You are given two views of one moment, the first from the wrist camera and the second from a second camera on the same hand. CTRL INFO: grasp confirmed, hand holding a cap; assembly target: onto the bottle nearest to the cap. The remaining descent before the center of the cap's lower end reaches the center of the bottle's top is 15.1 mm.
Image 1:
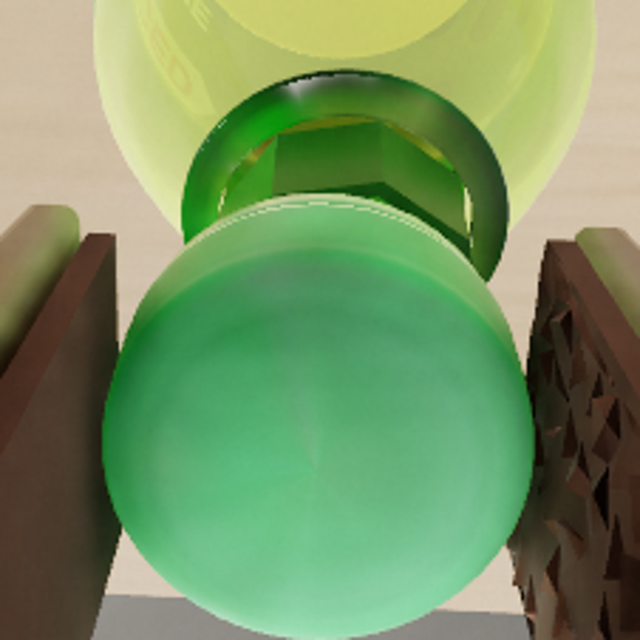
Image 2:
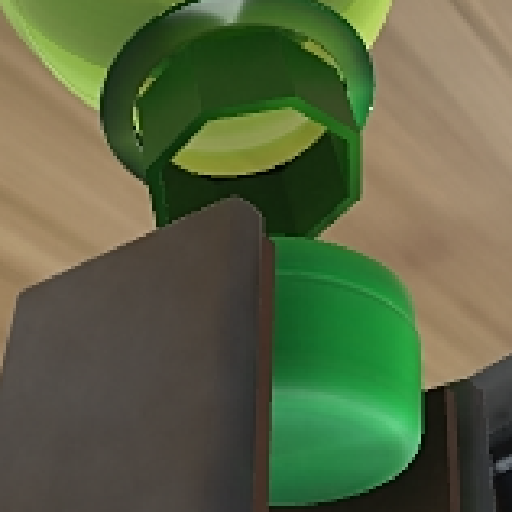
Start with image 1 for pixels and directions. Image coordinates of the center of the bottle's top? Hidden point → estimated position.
(345, 301)
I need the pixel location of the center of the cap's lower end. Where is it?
(319, 374)
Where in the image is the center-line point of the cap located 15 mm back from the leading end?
(316, 467)
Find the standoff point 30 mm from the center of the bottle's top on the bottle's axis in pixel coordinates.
(347, 543)
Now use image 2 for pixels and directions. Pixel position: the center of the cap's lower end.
(269, 317)
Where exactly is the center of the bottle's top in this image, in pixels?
(257, 184)
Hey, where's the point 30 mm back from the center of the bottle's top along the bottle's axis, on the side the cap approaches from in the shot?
(309, 417)
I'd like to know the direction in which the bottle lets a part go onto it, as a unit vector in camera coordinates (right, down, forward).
[-0.13, -0.75, 0.65]
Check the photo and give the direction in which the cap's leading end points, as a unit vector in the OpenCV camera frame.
[0.04, -0.84, 0.54]
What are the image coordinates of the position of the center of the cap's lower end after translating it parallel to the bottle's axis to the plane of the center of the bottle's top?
(246, 210)
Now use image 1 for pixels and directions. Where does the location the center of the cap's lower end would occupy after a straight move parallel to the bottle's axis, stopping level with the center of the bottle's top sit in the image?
(321, 269)
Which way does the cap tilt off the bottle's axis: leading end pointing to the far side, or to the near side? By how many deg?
Far side, 13°
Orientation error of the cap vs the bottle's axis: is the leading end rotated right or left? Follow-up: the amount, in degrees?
0°
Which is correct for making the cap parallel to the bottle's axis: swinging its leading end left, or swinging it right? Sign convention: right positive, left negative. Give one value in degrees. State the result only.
0
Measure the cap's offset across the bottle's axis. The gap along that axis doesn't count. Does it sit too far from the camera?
No.
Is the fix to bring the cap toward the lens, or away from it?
Away from the lens, 3.4 mm.
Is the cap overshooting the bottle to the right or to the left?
left
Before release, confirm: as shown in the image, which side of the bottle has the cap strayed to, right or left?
Left
